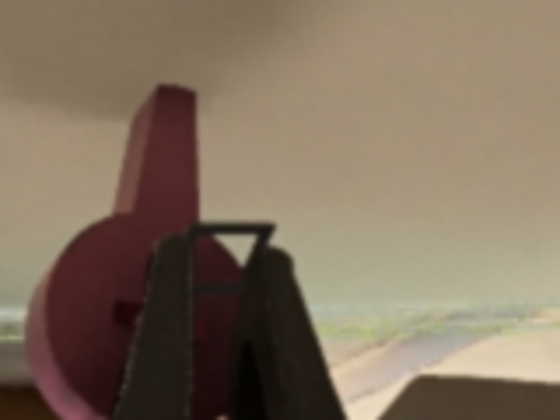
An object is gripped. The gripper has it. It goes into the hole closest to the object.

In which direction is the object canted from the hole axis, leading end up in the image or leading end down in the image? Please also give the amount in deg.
15° down
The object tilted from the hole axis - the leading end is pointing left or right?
right
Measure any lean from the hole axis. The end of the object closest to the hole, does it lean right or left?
It leans right.
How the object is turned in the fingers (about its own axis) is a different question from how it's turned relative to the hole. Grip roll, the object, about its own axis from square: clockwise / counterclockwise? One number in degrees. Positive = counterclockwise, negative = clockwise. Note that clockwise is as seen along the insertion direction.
10
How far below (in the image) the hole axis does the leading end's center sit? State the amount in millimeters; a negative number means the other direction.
-3
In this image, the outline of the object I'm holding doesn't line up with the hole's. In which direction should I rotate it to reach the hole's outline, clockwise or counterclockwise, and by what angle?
Clockwise, 8°.
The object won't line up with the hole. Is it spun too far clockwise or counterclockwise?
It's spun 8° too far counterclockwise.
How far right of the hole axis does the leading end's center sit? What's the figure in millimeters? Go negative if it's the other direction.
4
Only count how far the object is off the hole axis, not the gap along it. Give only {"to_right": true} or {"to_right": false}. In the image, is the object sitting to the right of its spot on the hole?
{"to_right": true}
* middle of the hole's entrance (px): [159, 319]
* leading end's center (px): [206, 291]
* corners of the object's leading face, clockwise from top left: [165, 289], [244, 287], [245, 292], [166, 294]
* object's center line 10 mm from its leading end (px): [219, 258]
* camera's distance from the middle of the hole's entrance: 14.8 cm
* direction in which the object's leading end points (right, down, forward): [-0.23, 0.57, 0.79]
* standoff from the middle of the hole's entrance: 11 mm
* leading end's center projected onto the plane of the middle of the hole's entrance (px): [180, 307]
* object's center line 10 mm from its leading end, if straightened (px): [231, 273]
